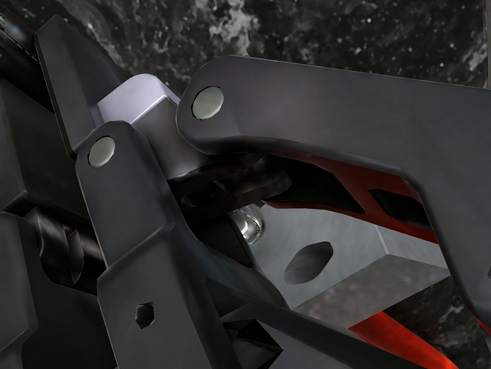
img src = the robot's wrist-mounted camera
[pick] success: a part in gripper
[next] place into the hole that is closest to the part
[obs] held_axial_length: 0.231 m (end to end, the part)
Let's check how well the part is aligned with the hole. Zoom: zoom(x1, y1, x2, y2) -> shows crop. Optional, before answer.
zoom(210, 200, 350, 340)
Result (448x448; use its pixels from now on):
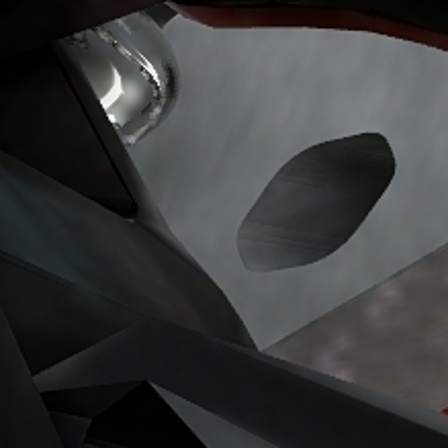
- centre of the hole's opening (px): [313, 203]
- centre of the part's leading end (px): [130, 131]
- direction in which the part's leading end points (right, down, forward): [0.51, 0.47, 0.72]
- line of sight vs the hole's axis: 39°
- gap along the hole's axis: 18.0 mm
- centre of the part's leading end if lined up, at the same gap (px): [200, 182]
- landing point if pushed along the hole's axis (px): [242, 155]

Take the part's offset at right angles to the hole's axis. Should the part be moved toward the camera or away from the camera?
toward the camera

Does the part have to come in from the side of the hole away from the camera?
Yes

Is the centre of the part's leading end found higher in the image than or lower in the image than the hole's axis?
higher

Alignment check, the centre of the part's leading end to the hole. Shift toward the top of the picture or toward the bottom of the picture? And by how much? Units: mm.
down, 3.7 mm

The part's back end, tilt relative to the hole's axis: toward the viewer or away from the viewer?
toward

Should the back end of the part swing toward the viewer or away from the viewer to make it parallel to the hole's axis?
away

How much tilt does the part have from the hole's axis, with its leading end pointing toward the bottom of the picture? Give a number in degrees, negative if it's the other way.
16

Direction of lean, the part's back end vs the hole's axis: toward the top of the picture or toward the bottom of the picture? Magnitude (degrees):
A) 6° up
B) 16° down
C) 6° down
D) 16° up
D
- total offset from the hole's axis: 11.9 mm
